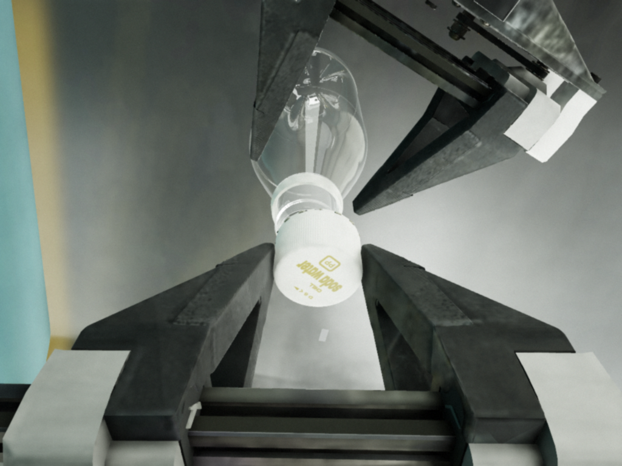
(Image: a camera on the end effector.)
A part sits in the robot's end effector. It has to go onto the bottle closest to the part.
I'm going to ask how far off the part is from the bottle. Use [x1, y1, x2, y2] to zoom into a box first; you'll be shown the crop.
[230, 110, 440, 320]
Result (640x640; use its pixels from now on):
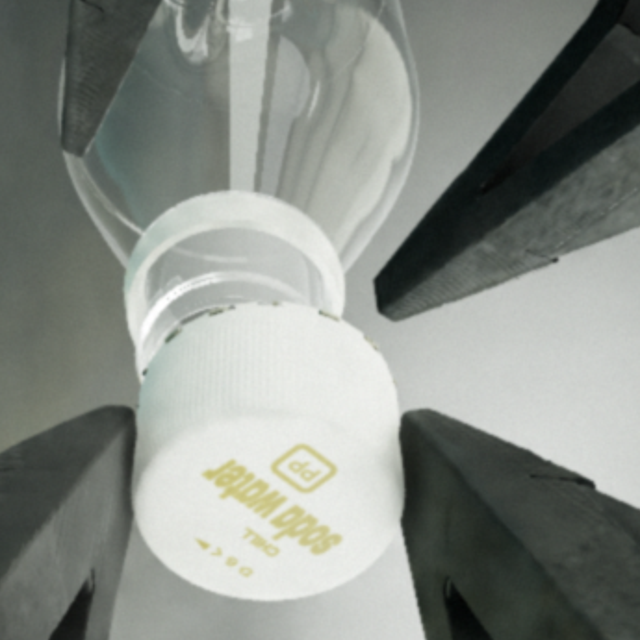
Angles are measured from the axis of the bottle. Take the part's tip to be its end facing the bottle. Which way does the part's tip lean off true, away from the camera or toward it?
Toward
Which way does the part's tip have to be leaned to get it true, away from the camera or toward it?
Away
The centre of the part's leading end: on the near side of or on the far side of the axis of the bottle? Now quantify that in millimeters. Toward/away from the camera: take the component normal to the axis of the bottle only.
near side, 9.3 mm
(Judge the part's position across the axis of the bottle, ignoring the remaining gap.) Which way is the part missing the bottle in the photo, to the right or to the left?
It's missing it to the right.
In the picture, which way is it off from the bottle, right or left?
right
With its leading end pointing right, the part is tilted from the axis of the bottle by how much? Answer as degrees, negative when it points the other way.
0
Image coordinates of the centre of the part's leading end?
(267, 404)
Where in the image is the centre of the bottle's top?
(232, 376)
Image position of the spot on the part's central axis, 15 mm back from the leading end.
(267, 491)
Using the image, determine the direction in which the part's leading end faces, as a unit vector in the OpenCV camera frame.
[0.01, -0.62, 0.78]
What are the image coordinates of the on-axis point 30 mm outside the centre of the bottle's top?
(228, 520)
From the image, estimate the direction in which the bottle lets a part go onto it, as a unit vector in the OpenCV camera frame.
[0.01, -0.56, 0.83]
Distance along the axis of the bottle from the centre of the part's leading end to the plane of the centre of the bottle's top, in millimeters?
19.8 mm
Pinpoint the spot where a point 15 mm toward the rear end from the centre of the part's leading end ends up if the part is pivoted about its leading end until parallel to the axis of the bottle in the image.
(268, 482)
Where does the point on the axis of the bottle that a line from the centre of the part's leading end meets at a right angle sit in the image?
(230, 466)
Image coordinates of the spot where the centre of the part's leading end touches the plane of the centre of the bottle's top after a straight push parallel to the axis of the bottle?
(266, 316)
